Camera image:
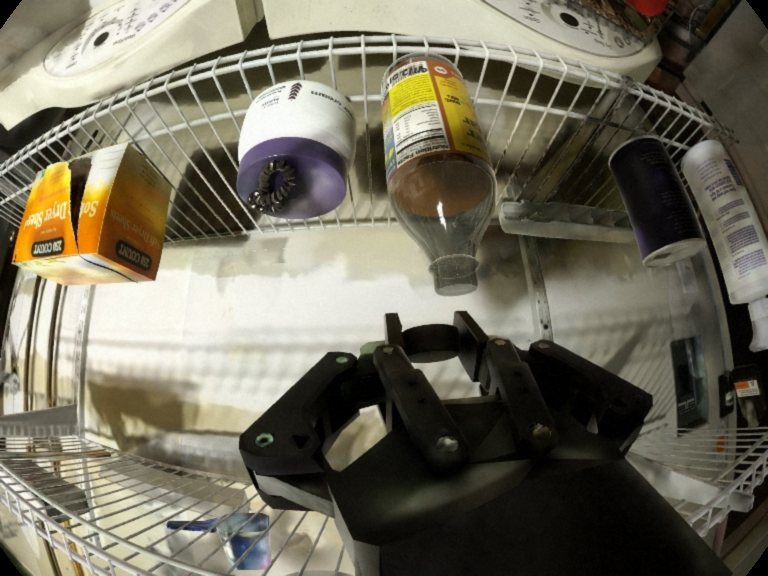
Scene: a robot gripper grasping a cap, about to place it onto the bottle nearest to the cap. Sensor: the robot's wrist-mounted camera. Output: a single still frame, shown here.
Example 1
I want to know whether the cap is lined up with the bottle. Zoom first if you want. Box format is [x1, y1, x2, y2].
[330, 200, 520, 390]
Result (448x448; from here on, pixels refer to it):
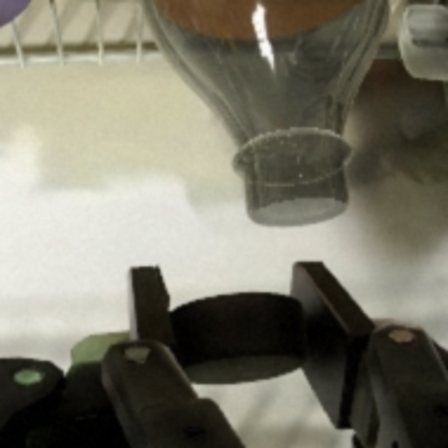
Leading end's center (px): (233, 314)
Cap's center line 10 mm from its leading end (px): (238, 358)
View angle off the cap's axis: 74 degrees
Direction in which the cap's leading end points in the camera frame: [-0.05, -0.90, 0.43]
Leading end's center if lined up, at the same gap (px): (307, 313)
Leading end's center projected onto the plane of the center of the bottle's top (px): (226, 209)

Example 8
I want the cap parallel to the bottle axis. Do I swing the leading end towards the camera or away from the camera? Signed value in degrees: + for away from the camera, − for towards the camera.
-7

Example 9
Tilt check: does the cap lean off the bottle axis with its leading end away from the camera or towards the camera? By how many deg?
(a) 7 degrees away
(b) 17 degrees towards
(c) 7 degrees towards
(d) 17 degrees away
a

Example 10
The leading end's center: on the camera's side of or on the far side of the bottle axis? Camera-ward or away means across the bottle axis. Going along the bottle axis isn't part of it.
Camera's side

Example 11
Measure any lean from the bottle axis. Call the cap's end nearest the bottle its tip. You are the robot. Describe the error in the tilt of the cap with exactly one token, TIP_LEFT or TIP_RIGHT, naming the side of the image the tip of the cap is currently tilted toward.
TIP_LEFT

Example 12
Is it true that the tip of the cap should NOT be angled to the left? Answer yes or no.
yes
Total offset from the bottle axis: 18.4 mm
